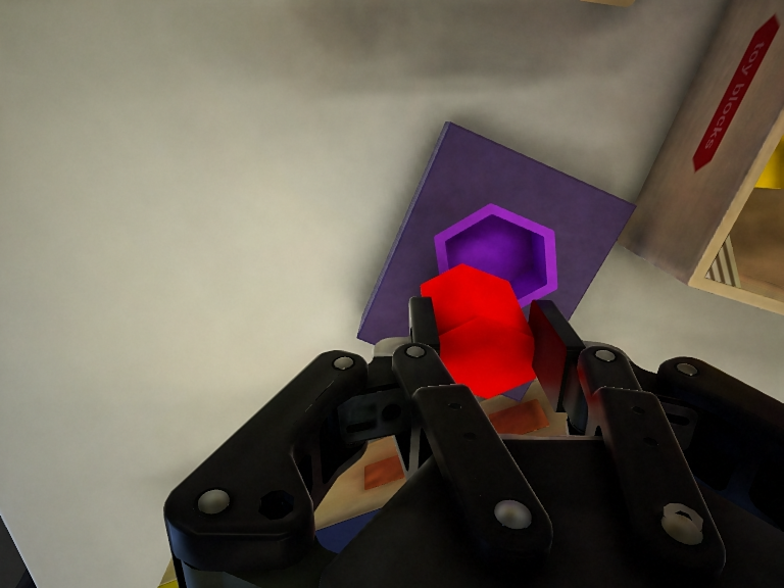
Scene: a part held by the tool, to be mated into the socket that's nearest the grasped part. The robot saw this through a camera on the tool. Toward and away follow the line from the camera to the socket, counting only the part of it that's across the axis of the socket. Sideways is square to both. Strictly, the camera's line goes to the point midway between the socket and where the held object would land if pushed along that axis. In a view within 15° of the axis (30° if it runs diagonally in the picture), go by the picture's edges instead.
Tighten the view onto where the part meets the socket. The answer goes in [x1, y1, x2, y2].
[300, 120, 560, 380]
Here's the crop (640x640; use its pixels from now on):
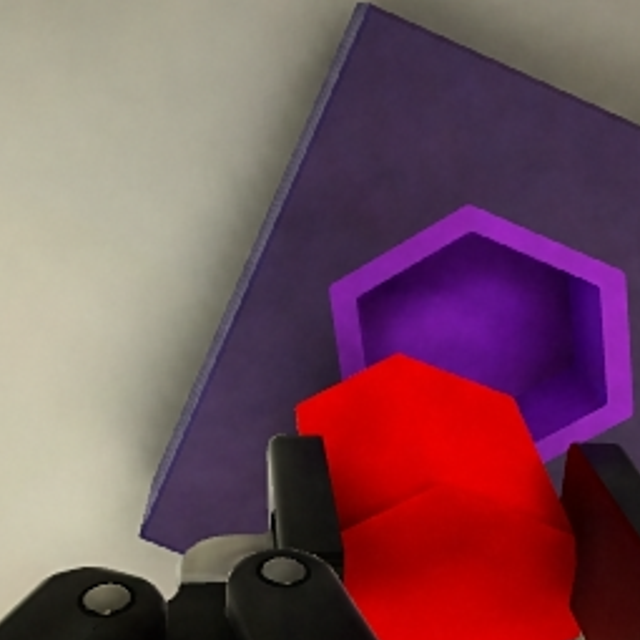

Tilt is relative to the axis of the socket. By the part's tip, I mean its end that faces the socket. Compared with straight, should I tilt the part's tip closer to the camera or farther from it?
Farther from the camera.

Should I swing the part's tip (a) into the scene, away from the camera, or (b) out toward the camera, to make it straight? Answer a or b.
a

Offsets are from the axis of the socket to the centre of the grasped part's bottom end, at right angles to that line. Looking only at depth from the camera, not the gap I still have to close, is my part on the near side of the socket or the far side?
It's on the far side.

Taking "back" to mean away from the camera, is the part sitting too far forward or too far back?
too far back

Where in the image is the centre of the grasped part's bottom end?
(410, 446)

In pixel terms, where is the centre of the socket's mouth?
(483, 351)

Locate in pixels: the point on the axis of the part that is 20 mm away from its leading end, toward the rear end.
(428, 513)

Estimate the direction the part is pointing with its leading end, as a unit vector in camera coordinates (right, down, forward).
[-0.01, -0.50, 0.87]

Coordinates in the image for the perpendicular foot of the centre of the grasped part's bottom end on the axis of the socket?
(494, 369)

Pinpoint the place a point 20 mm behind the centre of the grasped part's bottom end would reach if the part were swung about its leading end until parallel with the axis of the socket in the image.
(424, 492)

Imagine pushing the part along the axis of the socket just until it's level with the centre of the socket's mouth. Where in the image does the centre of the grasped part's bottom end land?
(403, 424)
